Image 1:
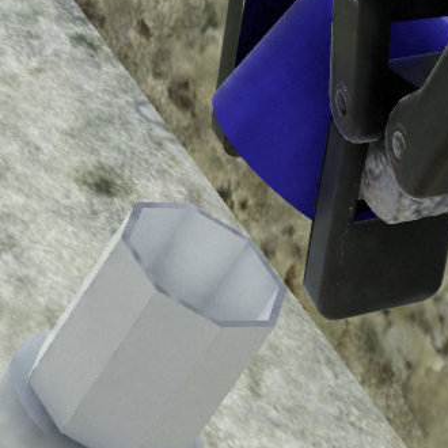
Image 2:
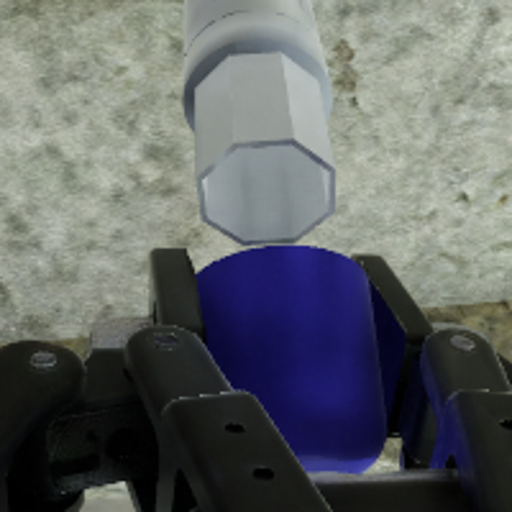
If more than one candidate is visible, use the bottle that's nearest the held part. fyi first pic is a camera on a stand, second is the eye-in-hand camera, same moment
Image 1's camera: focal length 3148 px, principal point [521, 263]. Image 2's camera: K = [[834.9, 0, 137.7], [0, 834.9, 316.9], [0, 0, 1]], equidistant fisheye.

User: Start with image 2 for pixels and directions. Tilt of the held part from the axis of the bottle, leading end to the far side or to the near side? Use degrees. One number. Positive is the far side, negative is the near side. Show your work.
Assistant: Leading end at [276, 295]
30 mm back along its center line: [288, 442]
If it were straight, that would be at [286, 426]
The difference has a component of 20.1 px to the far side
At about 3.07 px/mm, that's 20.1 / 3.07 = 6.5 mm
Its rear end leans asin(6.5 / 30) = 13° that way, so its leading end points to the near side
Answer: -13

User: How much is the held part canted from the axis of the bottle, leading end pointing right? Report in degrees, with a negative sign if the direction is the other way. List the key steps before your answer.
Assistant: Leading end at [276, 295]
30 mm back along its center line: [288, 442]
If it were straight, that would be at [286, 426]
The difference has a component of 0.4 px right
At about 5.72 px/mm, that's 0.4 / 5.72 = 0.1 mm
Its rear end leans asin(0.1 / 30) = 0° that way
Answer: 0

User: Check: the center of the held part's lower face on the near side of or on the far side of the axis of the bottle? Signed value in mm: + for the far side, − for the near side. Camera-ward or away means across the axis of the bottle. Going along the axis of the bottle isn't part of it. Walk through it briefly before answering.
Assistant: Image 2: leading end at [276, 295], bottle at [266, 195]
Image 1: leading end at [301, 166], bottle at [205, 263]
Let g be the gap along the axis, d the offset away from image 2's camera, and s the offset to the right in image 2
s ≈ 0.0 mm
In image 2 it looks 19.4 mm out along the axis: 0.66 g + 0.75 d = 19.4
In image 1 it looks 4.1 mm across the axis (right is positive): 0.58 d - 0.81 s = 4.1
Solving: g = 21.4 mm, d = 7.1 mm
Answer: +7.1
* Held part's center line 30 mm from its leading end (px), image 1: [422, 29]
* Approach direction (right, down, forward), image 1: [-0.52, 0.71, 0.47]
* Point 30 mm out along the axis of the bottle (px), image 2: [277, 305]
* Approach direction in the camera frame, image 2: [0.04, -0.76, 0.65]
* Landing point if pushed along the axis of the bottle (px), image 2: [269, 220]
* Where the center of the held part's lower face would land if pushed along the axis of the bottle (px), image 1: [237, 262]

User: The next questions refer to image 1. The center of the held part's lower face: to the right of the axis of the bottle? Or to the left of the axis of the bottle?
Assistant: Right

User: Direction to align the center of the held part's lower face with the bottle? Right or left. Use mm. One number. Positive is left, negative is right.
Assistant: +4.1

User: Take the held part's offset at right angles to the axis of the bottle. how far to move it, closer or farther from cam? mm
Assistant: closer, 5.8 mm

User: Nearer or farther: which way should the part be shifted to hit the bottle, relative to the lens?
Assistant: Nearer
